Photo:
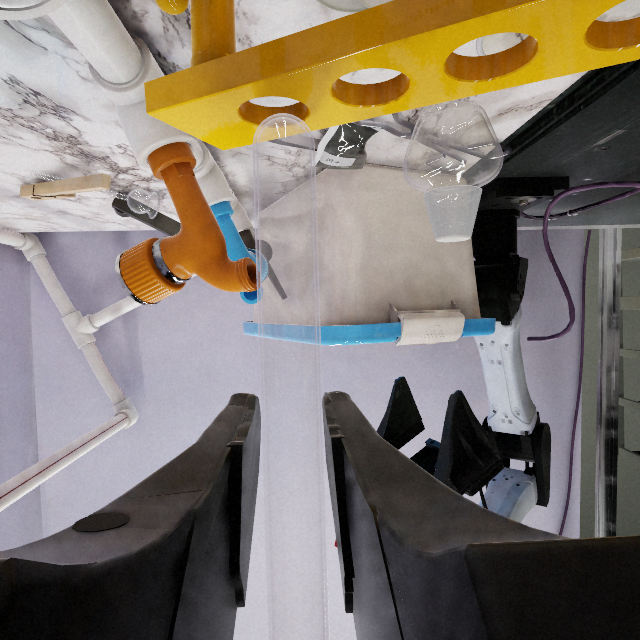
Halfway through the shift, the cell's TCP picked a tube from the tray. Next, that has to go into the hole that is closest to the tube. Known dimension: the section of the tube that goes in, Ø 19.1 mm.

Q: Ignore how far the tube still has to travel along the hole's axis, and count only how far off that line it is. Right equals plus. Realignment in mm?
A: -2.8 mm

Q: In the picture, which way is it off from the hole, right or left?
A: right
